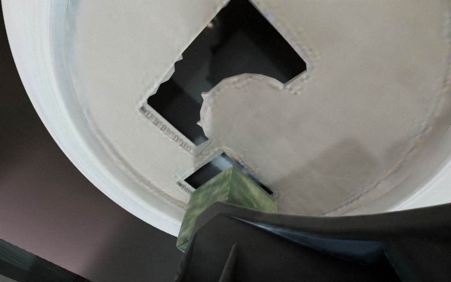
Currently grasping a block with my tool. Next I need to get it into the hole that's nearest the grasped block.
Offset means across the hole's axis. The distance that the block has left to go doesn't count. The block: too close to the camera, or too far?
Too close
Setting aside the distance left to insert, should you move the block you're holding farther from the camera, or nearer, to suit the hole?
Farther
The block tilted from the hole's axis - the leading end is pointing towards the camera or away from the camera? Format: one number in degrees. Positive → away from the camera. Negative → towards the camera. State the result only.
0
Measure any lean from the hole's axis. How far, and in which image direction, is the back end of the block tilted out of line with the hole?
2° to the right
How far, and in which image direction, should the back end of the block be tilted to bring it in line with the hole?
2° to the left
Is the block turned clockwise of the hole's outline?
Yes.
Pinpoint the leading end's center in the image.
(233, 195)
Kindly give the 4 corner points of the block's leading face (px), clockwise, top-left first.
(190, 191), (233, 162), (277, 199), (233, 222)
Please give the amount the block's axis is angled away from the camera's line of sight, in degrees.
49°
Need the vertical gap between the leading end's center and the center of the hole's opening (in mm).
4 mm
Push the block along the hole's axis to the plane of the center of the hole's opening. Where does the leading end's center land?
(234, 189)
